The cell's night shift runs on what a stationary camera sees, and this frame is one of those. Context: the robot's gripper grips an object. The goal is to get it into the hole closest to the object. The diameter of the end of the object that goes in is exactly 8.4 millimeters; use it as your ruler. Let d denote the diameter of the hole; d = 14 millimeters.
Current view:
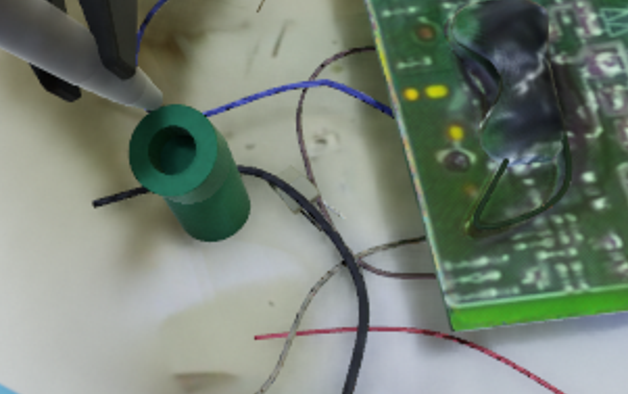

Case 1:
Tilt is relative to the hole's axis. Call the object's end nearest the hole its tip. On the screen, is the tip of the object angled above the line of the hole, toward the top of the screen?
Yes

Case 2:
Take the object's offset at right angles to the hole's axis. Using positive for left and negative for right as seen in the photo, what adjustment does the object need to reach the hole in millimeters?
-4.2 mm

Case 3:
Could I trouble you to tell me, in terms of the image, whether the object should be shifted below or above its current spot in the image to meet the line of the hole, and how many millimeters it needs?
Below, 13.4 mm

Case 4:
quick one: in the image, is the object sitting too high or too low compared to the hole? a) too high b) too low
a
